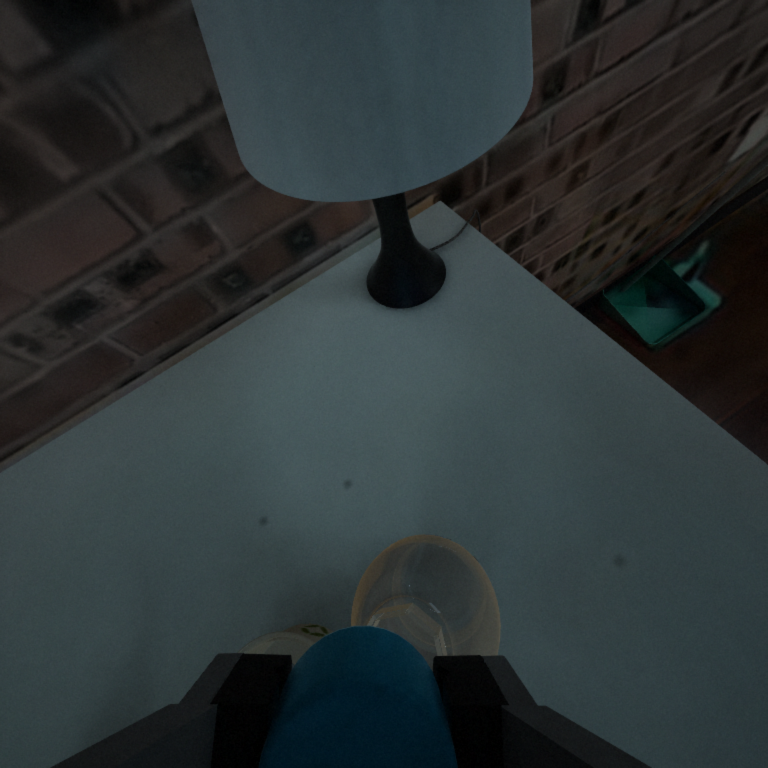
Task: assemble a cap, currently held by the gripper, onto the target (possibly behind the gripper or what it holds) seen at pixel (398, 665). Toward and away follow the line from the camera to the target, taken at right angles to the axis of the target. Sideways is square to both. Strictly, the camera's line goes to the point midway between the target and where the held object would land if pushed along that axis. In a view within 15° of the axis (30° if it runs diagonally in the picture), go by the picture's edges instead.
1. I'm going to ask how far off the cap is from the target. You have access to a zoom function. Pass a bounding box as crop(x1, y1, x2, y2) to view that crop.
crop(200, 478, 490, 768)
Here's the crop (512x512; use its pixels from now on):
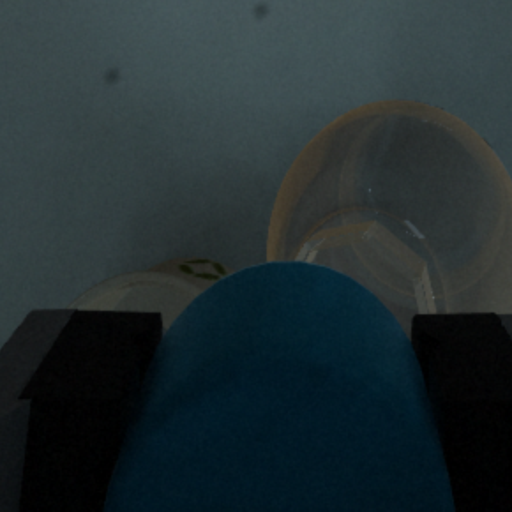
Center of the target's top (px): (350, 331)
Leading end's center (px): (284, 407)
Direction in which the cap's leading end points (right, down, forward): [-0.04, 0.12, 0.99]
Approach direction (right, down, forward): [0.20, 0.42, 0.89]
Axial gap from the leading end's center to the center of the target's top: 26.4 mm
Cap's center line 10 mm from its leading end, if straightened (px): (256, 452)

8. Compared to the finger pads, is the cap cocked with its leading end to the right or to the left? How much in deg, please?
0°

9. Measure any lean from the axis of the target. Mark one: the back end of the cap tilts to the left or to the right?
right

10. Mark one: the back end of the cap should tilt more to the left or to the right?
left

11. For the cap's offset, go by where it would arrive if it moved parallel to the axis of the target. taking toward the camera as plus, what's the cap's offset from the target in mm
-1.8 mm

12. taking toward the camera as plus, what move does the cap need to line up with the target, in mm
+1.8 mm

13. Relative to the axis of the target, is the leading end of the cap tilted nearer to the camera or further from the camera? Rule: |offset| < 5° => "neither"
Nearer

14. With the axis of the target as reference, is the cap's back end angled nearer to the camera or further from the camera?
Further
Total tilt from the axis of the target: 23°
